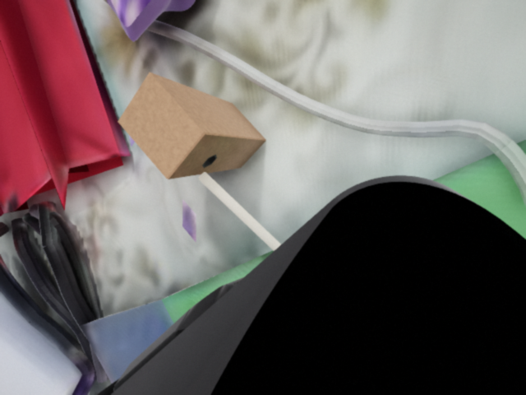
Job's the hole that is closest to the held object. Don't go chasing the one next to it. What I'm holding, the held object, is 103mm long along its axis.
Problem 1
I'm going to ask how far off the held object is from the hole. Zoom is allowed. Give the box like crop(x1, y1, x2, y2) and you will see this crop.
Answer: crop(160, 130, 260, 230)
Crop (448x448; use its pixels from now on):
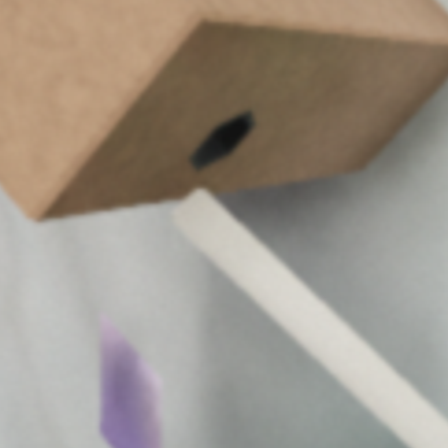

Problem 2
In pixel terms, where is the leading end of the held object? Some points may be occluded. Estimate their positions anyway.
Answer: [185, 202]

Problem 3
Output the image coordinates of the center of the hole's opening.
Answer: [223, 141]

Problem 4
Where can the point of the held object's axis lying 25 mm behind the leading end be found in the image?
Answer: [402, 410]

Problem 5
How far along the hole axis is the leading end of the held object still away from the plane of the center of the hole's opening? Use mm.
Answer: 2 mm

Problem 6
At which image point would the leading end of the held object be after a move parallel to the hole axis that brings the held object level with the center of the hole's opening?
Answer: [171, 187]

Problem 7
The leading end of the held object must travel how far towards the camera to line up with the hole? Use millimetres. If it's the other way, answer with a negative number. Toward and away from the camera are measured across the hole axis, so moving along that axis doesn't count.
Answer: +1

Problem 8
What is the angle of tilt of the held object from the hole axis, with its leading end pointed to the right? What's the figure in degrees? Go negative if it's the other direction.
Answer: -4.9

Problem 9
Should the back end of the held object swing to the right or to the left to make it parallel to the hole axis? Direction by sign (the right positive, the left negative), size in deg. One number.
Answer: -4.9

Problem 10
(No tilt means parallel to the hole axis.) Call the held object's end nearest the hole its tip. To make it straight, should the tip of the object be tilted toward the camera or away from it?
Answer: The tip should be tilted 10.0° away from the camera.

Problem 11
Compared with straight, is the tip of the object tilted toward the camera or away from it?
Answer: The tip is tilted 10.0° toward the camera.
